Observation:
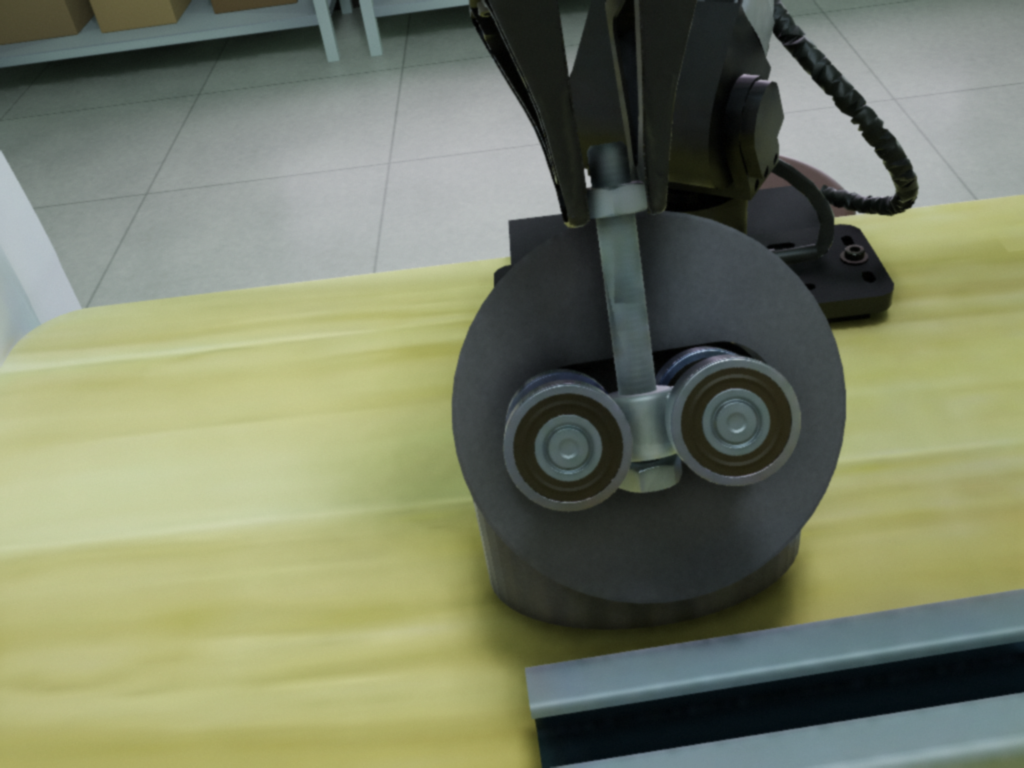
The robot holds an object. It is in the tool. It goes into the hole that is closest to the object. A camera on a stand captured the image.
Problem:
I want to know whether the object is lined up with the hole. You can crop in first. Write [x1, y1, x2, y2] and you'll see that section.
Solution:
[340, 100, 880, 640]
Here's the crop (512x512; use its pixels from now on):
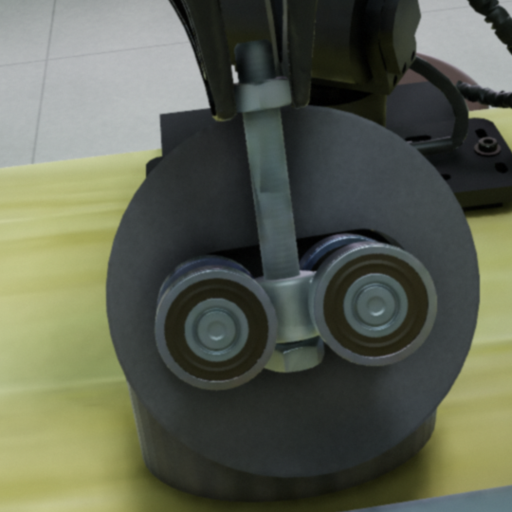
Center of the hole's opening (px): (293, 294)
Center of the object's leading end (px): (277, 296)
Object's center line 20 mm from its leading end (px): (284, 304)
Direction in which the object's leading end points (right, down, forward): [0.01, -0.10, 0.99]
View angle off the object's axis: 10°

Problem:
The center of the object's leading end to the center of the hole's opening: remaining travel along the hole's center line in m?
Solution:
Hard to tell when looking along the axis: roughly 0.000 to 0.022 m. A look from the side would settle it.
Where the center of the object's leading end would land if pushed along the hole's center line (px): (276, 296)

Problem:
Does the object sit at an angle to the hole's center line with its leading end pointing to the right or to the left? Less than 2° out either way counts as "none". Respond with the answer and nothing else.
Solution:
none

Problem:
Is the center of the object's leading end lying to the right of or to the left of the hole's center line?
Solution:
Left
